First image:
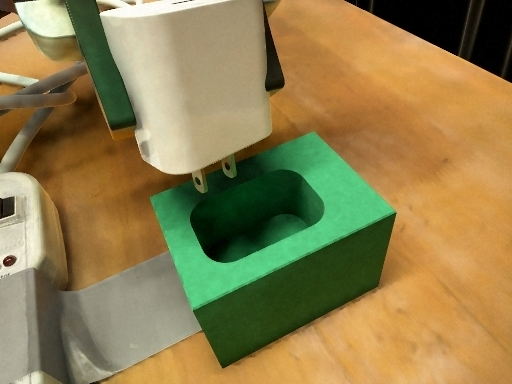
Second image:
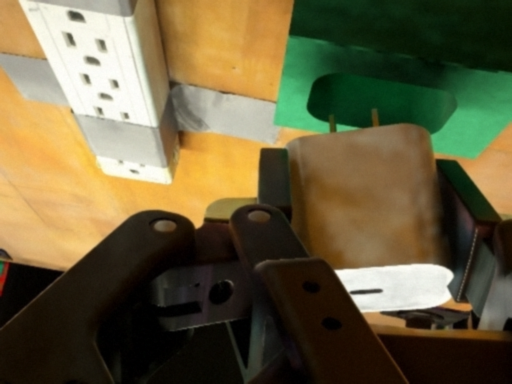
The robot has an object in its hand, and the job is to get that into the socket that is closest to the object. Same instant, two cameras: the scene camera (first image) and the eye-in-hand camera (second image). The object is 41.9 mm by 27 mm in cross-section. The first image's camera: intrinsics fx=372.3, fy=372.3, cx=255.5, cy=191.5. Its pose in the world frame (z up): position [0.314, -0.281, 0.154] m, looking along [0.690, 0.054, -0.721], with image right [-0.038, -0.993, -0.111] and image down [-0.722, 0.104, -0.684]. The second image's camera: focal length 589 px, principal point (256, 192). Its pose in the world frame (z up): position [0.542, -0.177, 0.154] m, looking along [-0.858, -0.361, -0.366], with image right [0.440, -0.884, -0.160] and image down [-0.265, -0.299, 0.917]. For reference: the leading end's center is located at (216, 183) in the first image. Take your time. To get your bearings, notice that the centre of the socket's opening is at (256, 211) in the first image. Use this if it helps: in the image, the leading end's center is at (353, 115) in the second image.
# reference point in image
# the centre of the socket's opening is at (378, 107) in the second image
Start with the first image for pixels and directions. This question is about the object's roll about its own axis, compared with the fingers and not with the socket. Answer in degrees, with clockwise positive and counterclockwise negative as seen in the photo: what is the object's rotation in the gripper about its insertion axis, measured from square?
-17°
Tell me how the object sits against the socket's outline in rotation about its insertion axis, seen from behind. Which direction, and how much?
Counterclockwise, 18 degrees
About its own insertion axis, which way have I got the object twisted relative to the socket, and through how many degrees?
Counterclockwise, through 18 degrees.
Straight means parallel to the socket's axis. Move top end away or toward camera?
toward
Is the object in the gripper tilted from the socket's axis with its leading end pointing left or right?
Left
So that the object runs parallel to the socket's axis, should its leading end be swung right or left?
Right
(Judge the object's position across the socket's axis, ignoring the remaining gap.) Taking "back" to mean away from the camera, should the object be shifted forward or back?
forward
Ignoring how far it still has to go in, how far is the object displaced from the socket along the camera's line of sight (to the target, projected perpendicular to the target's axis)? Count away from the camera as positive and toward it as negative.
+7.6 mm
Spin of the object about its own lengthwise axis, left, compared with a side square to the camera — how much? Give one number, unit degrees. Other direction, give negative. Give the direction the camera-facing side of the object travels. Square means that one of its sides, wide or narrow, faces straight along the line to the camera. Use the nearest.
-32
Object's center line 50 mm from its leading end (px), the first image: (189, 32)
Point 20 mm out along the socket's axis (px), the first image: (249, 171)
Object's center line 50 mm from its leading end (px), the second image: (364, 264)
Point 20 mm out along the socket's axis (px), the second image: (373, 162)
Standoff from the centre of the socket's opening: 0.0106 m
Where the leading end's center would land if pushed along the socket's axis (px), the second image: (356, 85)
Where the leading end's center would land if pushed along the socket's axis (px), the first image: (221, 203)
